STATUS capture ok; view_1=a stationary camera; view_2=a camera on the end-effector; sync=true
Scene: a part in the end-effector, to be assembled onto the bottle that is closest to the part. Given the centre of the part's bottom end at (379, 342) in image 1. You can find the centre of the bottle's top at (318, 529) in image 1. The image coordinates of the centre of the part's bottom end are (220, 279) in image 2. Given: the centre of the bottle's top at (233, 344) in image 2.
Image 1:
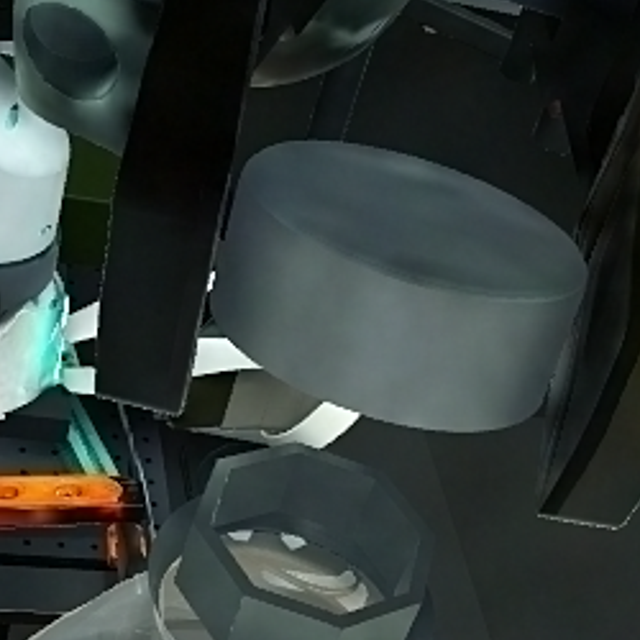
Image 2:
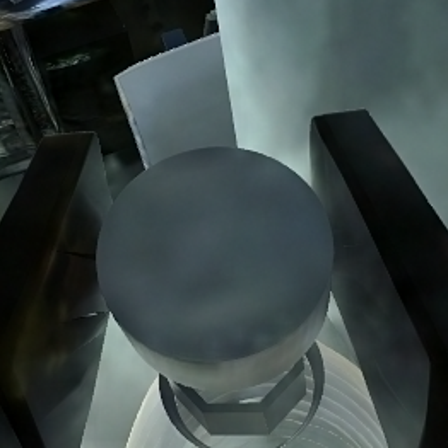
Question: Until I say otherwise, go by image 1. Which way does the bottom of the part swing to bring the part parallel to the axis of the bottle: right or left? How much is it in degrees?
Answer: left, 3°
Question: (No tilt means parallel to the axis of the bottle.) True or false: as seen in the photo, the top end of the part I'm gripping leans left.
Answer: True
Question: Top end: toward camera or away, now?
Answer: away
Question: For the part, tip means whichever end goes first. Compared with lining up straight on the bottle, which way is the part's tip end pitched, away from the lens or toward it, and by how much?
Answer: Toward the lens, 11°
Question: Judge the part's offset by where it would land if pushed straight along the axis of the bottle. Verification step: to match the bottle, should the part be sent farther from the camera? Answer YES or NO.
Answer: NO
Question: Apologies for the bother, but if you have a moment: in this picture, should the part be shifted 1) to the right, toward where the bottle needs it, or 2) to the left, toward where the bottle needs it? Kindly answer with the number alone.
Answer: 1
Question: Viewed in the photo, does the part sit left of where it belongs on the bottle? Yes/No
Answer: Yes
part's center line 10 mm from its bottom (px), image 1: (415, 227)
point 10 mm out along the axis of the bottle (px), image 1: (350, 447)
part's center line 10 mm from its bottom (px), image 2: (212, 244)
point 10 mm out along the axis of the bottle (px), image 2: (224, 308)
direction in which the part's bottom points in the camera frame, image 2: [0.15, 0.60, 0.78]
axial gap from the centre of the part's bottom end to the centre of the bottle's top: 19.7 mm
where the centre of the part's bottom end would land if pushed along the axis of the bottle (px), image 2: (238, 355)
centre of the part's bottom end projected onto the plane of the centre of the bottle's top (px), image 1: (313, 512)
